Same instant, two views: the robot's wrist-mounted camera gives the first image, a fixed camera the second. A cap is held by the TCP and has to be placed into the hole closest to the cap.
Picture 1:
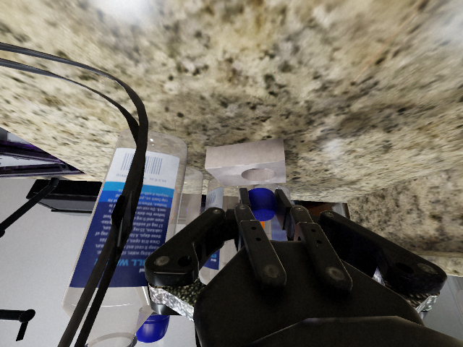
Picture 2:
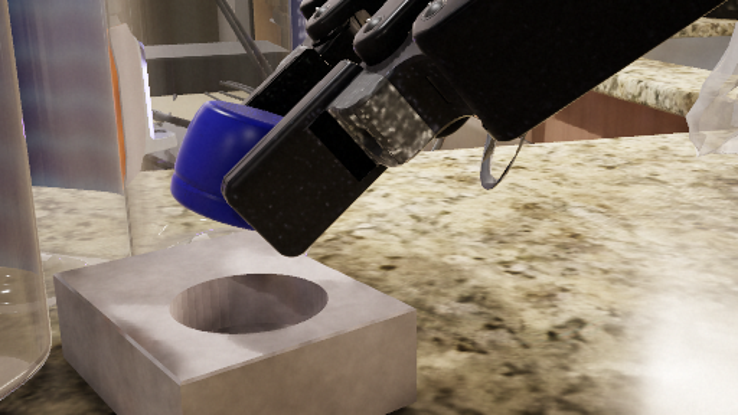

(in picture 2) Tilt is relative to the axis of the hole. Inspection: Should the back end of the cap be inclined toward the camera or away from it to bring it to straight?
The back end should be inclined 2.6° toward the camera.

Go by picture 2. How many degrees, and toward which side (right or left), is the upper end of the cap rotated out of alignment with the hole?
18.2° to the right

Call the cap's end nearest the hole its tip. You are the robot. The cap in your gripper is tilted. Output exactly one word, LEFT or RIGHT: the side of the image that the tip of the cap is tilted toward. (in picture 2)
LEFT

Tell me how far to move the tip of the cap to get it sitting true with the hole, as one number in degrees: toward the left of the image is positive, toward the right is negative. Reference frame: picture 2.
-18.2°

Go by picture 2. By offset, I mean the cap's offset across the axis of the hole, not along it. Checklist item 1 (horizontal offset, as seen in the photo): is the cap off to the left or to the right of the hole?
Left

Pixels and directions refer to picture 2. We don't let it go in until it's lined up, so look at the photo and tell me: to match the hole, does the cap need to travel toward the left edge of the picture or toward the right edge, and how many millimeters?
Toward the right edge, 1.7 mm

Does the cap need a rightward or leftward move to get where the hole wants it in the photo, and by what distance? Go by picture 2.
Rightward, 1.7 mm
